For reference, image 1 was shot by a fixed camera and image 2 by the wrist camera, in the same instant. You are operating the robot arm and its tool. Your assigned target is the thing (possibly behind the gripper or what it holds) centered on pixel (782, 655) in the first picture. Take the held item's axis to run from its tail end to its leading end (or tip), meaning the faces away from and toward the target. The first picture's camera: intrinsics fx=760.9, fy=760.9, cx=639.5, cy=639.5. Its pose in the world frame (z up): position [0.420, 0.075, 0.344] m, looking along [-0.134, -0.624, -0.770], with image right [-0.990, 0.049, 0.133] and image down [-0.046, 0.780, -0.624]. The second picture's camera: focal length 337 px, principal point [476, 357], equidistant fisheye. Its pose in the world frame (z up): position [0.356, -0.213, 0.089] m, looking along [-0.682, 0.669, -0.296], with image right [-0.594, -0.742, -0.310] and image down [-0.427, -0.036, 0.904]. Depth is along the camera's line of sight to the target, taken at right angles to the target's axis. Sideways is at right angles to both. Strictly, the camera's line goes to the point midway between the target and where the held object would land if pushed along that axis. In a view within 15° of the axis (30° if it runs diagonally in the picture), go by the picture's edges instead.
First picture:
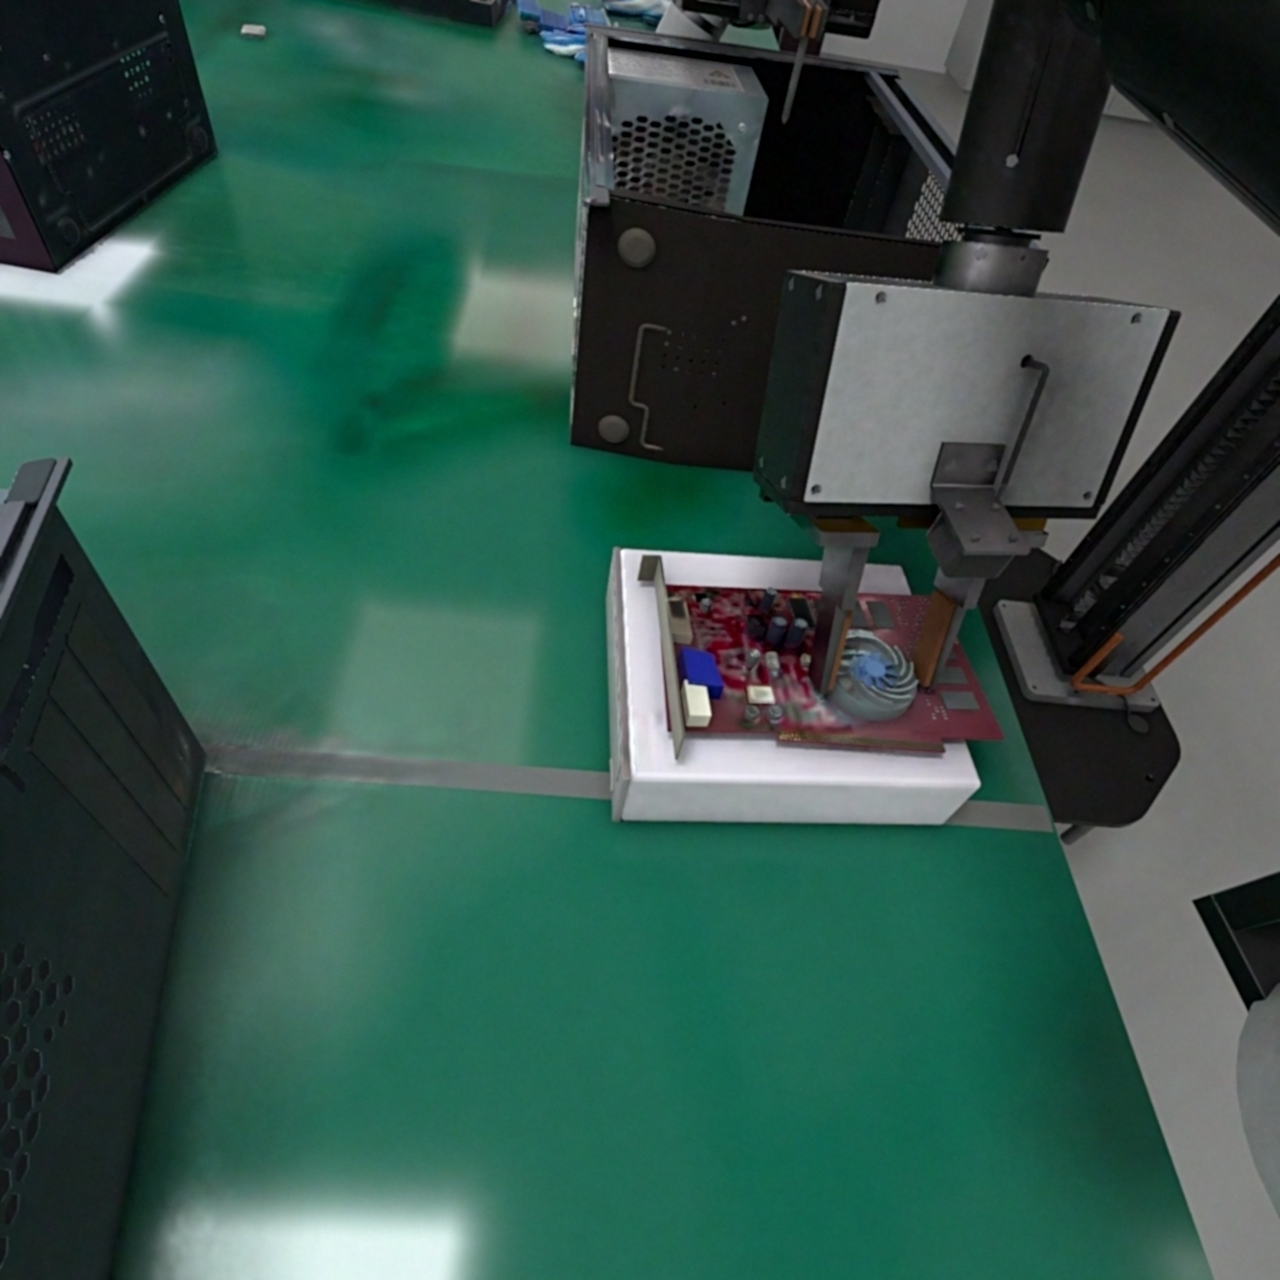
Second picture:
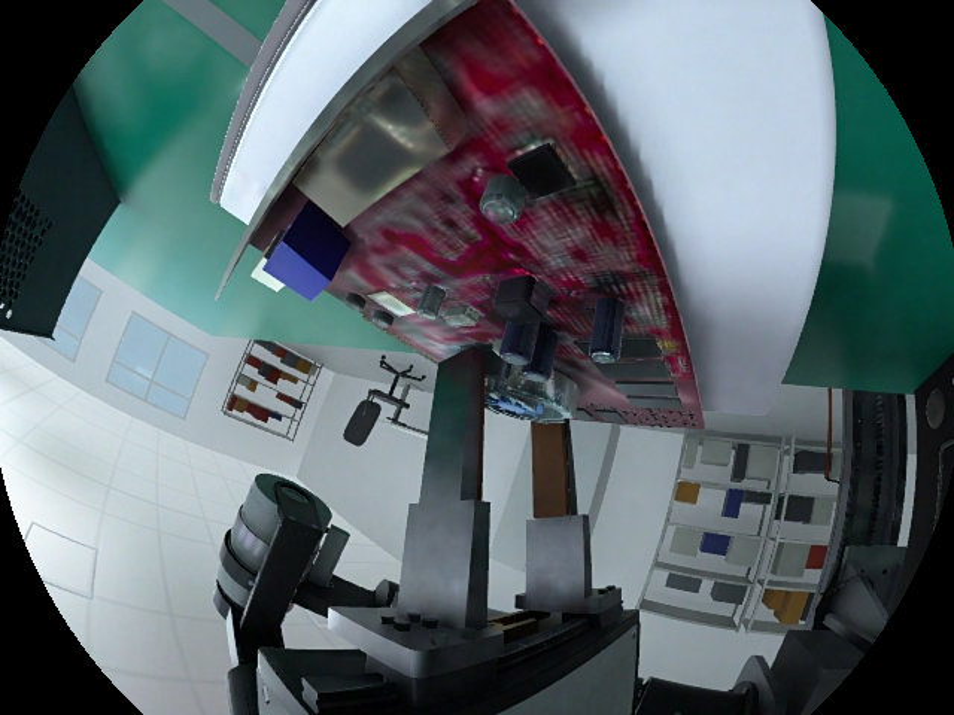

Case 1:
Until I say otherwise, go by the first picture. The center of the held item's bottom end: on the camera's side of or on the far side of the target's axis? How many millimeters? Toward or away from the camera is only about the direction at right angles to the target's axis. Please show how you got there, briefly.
The first picture: leading end at [815, 663], target at [782, 655]
The second picture: leading end at [518, 346], target at [524, 302]
Let g be the gap along the axis, d the offset away from the first picture's camera, and s the offset to the right in the first picture
s ≈ 16.9 mm
In the first picture it looks 3.2 mm out along the axis: 0.67 g + 0.74 d - 0.02 s = 3.2
In the second picture it looks 13.3 mm out along the axis: 0.88 g - 0.08 d + 0.47 s = 13.3
Solving: g = 6.0 mm, d = -0.7 mm
Answer: camera's side, 0.7 mm
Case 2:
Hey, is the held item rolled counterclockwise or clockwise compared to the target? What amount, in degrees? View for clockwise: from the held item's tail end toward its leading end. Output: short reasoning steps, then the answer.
Across its leading end, its midline runs from [649, 661] to [969, 664]
Matched to the target, that would run from [648, 654] to [972, 671]
So it's rolled about 3° counterclockwise
Answer: counterclockwise, 3 degrees
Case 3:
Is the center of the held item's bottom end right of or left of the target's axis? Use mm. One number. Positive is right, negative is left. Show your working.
Leading end at [815, 663], target at [782, 655]
Gap along the axis ≈ 6.0 mm
Pushed straight on, it lands at [812, 670]
Its miss has a component of 33.5 px right
Scale that way ≈ 1.98 px/mm
Offset = 33.5 / 1.98 = 16.9 mm
Answer: +16.9
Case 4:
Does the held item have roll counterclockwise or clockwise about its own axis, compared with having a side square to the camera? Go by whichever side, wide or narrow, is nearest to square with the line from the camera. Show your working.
Across its leading end, its midline runs from [649, 661] to [969, 664]
Square to the camera, that would run from [666, 591] to [980, 742]
So it's rolled about 34° counterclockwise
Answer: counterclockwise
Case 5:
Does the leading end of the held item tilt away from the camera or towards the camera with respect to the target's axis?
towards
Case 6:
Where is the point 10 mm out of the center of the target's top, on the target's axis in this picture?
[787, 643]
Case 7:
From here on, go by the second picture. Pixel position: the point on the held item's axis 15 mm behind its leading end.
[506, 391]
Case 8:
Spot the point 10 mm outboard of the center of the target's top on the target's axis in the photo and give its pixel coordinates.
[514, 335]
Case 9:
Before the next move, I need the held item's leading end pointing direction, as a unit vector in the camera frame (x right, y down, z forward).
[0.27, -0.91, 0.31]
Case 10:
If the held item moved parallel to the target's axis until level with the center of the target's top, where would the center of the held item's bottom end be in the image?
[523, 329]
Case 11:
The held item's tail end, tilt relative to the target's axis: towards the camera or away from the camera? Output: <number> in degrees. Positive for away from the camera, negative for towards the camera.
-1
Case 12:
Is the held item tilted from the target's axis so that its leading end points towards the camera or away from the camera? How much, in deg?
away, 1 degree
